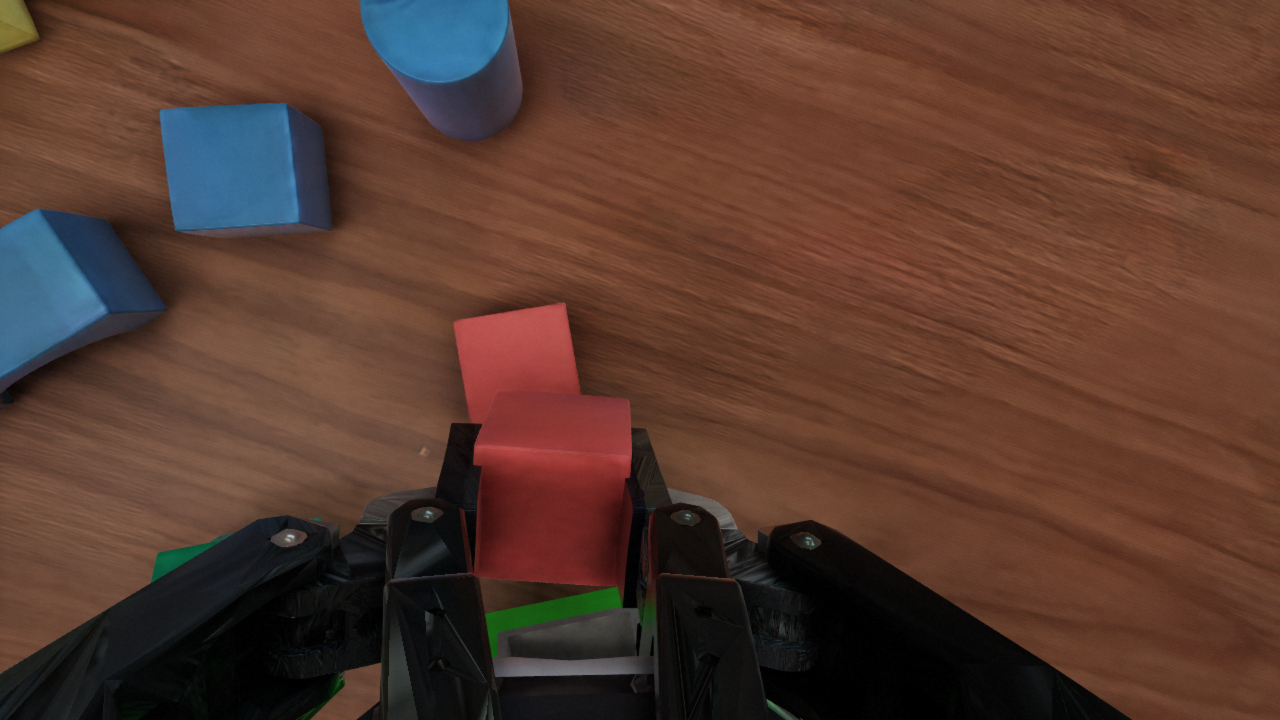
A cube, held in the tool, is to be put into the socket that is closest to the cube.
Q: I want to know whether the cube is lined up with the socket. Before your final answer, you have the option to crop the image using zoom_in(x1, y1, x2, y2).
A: zoom_in(370, 310, 780, 720)
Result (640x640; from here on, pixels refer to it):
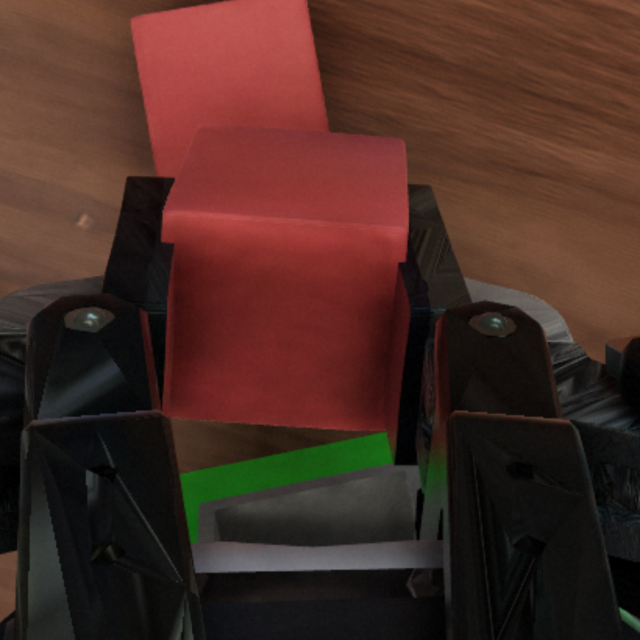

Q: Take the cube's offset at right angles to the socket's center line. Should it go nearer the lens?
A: Yes

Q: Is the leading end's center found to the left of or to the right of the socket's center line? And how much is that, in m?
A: 0.000 m

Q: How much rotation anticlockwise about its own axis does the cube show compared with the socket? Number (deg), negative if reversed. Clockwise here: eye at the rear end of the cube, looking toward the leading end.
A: -7

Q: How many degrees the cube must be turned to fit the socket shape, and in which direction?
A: 7° counterclockwise

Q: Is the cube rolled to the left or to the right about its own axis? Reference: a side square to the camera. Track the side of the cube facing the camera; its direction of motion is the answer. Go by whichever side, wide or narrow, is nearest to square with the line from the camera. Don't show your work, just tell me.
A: Left

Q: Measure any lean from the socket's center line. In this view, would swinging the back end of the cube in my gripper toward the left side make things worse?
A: No

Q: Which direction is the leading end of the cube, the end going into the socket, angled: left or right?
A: left

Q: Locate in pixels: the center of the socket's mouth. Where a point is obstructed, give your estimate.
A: (317, 556)

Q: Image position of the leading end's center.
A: (281, 362)

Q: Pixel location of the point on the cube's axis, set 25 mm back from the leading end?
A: (292, 194)

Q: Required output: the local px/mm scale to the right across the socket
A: 7.1

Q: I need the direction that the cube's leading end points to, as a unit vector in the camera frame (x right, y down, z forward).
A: [-0.09, 0.95, 0.31]

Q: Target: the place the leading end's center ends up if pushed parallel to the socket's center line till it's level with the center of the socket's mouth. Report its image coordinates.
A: (317, 549)
